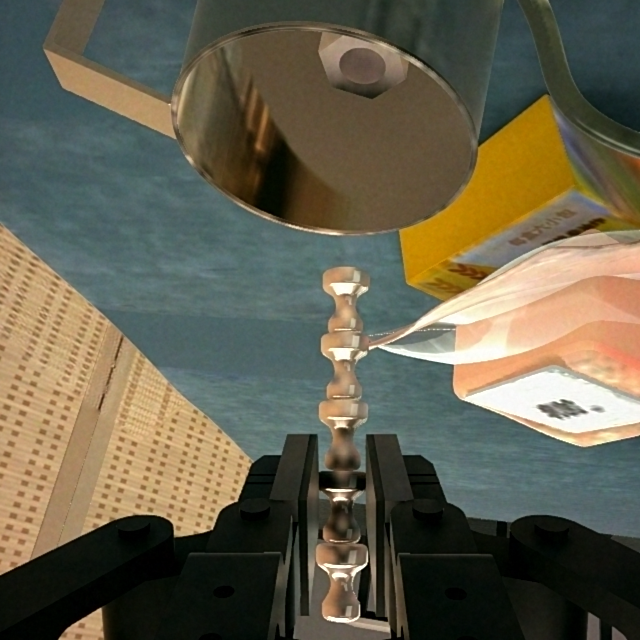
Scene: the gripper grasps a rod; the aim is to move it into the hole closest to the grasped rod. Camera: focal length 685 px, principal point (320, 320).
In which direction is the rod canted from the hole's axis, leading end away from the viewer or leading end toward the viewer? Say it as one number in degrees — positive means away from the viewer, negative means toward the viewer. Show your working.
If it were straight, the rod would be seen about 61° from end-on
It's seen about 72° from end-on
Its tail end leans 72 - 61 = 11° away from the viewer, so its leading end points toward the viewer
=> -11
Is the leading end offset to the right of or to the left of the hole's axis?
Right
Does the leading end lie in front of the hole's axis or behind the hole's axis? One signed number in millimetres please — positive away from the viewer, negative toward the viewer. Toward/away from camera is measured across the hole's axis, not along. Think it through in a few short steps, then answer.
Leading end at (346, 272), hole at (362, 66)
Gap along the axis ≈ 55.2 mm
Pushed straight in, it lands at (374, 104)
Its miss has a component of 35.0 px away from the viewer
Scale that way ≈ 2.71 px/mm
Offset = 35.0 / 2.71 = 12.9 mm
=> 12.9
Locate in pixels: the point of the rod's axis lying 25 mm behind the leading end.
(344, 372)
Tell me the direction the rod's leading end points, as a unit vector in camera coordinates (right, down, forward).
[0.02, -0.97, 0.24]
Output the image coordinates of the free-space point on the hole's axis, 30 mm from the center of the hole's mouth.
(345, 155)
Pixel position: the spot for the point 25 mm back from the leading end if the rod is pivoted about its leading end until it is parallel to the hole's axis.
(330, 365)
